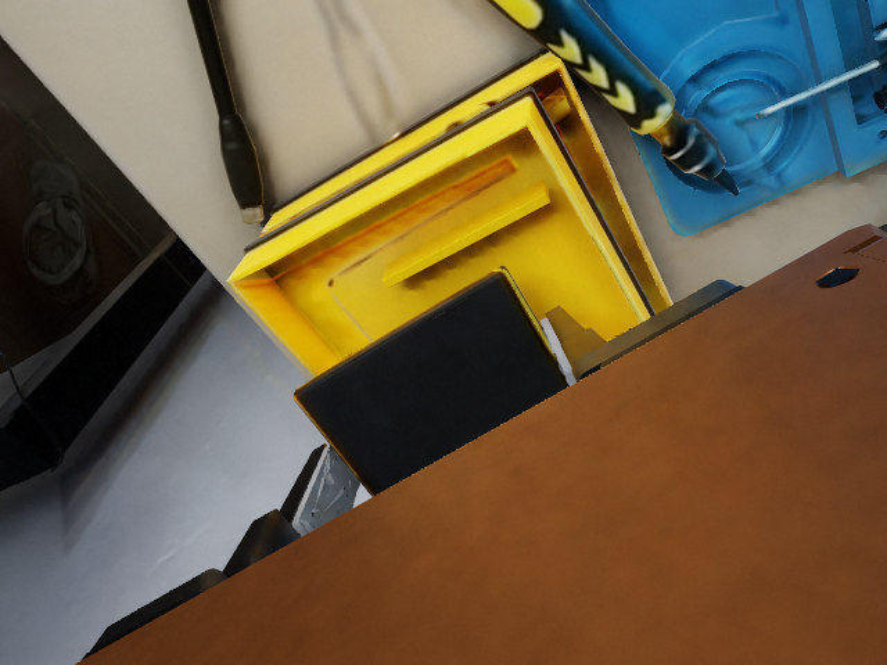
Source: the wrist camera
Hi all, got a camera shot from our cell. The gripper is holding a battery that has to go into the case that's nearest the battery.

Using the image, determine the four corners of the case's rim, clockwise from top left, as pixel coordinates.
(233, 284), (524, 107), (738, 497), (500, 572)

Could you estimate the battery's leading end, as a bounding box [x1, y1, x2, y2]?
[290, 263, 643, 593]

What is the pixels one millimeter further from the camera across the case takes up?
2.5

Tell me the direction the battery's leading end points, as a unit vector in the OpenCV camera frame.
[-0.06, -0.38, 0.92]

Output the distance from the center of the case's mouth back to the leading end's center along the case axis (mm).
17.0

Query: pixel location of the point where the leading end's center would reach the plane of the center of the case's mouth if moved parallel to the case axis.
(478, 408)

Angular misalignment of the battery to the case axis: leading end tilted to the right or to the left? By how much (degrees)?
8° left

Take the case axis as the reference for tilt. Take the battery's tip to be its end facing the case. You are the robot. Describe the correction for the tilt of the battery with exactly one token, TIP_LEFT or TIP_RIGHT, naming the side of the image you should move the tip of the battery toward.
TIP_RIGHT

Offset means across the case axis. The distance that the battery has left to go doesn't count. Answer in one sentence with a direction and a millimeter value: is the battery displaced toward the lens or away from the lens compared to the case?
It is displaced 3.3 mm away from the lens.

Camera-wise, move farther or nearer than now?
Nearer

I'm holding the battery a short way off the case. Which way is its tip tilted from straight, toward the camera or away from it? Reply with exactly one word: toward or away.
away

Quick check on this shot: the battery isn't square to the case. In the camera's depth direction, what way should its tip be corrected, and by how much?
Toward the camera, 12°

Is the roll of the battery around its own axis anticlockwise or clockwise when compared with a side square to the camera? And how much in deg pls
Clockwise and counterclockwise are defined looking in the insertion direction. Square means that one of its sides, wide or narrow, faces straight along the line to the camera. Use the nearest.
21° anticlockwise
